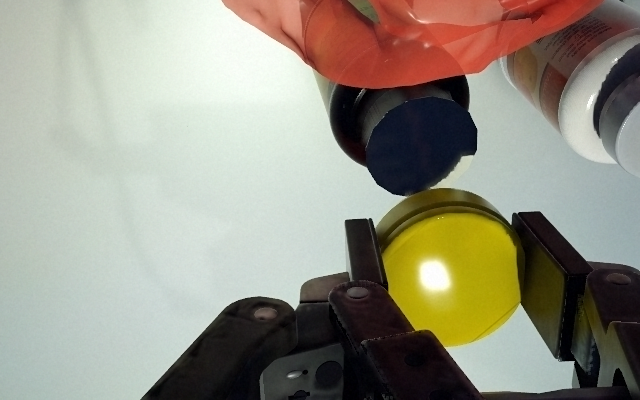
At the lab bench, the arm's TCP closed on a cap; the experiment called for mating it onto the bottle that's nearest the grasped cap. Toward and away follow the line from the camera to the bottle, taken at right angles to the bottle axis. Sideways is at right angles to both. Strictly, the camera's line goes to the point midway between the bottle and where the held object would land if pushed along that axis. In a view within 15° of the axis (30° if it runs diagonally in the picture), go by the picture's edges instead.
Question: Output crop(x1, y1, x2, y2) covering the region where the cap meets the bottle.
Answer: crop(240, 20, 600, 380)
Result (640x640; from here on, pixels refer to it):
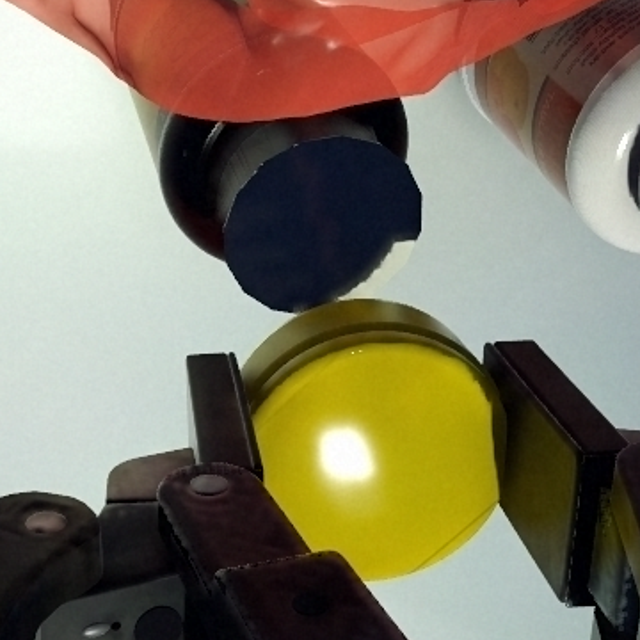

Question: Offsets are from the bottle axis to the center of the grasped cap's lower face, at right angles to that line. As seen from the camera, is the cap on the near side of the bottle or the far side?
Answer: far

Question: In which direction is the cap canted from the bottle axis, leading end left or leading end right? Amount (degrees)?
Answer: 0°

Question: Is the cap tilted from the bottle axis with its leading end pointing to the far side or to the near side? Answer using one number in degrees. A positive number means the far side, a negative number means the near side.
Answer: 13

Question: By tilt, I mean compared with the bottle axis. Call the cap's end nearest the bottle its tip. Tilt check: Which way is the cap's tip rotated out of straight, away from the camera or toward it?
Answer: The tip is rotated 13° away from the camera.
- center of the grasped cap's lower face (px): (353, 419)
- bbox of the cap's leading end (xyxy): [224, 298, 483, 530]
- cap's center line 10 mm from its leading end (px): (367, 451)
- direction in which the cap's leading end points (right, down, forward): [-0.03, -0.38, 0.92]
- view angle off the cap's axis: 30°
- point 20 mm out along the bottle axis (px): (357, 291)

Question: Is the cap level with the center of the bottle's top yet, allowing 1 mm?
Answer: no
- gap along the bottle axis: 38 mm
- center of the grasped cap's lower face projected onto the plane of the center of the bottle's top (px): (291, 285)
